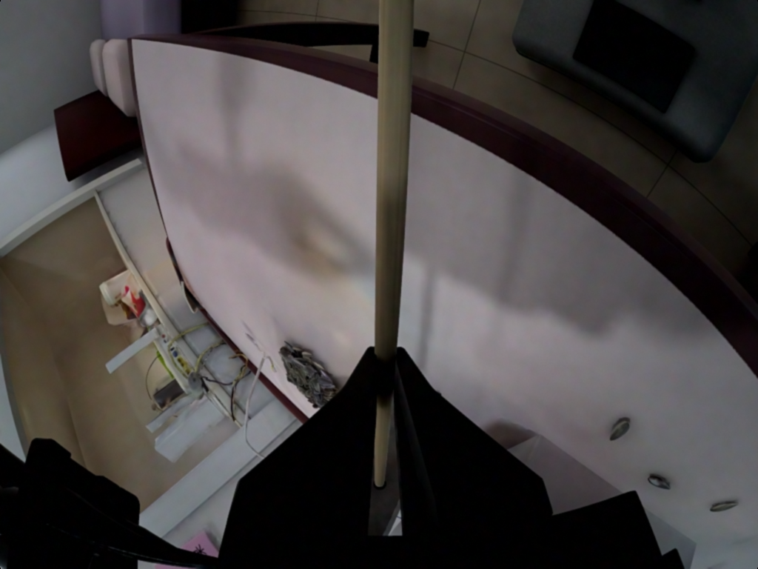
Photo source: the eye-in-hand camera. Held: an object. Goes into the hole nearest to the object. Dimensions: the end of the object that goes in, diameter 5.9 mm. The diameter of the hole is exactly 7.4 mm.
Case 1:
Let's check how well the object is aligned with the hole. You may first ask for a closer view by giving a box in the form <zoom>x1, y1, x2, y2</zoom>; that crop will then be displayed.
<zoom>330, 420, 430, 520</zoom>
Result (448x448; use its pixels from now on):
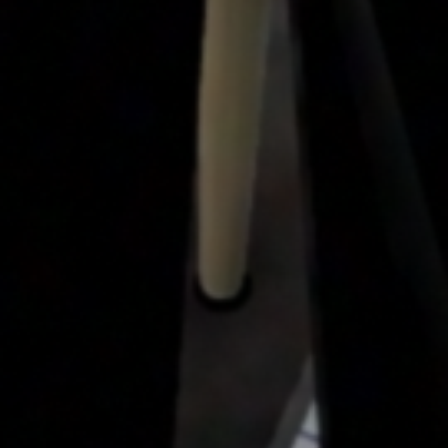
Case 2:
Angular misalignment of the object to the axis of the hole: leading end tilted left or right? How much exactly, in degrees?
Left, 5°
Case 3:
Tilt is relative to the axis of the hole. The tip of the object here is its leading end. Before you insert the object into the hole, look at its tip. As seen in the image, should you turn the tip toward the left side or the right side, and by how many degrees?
The right side, 5 degrees
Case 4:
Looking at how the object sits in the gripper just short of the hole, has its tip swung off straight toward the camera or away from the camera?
Its tip has swung 4° toward the camera.
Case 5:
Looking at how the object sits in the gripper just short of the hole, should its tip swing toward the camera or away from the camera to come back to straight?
Its tip should swing 4° away from the camera.
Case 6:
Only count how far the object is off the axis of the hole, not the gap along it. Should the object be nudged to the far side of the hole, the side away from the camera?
Yes
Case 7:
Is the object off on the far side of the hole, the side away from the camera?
No
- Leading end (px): [221, 283]
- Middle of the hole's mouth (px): [222, 286]
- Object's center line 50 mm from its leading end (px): [229, 113]
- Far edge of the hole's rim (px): [217, 262]
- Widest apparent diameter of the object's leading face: 42 px
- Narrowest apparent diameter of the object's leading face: 36 px
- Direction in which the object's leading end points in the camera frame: [-0.02, 0.84, 0.55]
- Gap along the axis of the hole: 12.1 mm
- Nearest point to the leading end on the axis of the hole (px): [217, 261]
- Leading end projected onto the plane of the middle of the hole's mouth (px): [226, 306]
